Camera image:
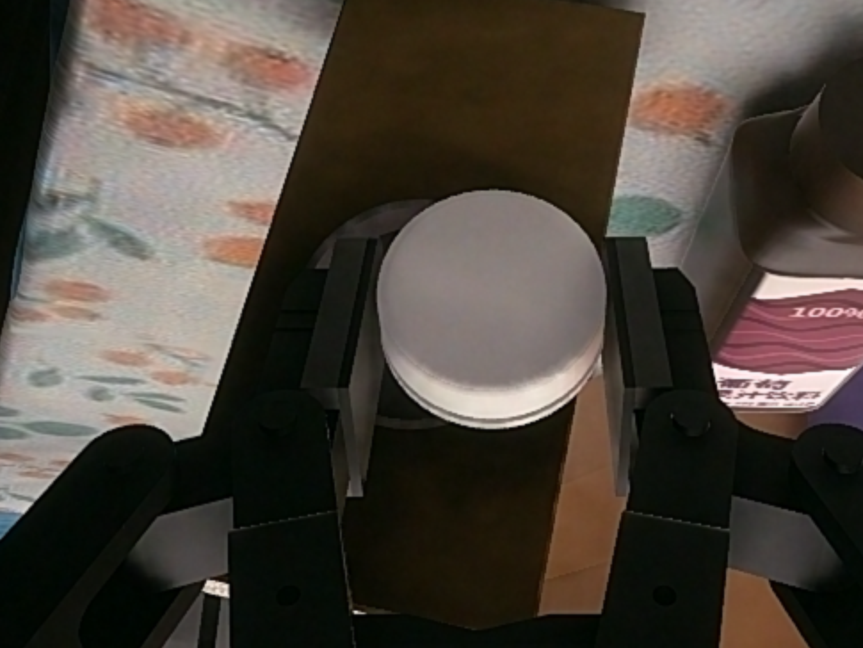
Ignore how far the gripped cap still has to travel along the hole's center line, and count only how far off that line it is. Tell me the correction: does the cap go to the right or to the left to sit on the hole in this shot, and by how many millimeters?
To the left, 12.8 millimeters
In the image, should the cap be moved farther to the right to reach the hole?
No
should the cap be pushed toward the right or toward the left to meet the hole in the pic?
toward the left
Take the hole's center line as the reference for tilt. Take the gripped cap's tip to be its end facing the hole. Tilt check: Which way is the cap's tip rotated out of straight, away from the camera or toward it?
The tip is rotated 5° toward the camera.
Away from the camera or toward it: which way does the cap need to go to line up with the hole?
away
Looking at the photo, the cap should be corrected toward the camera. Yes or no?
No
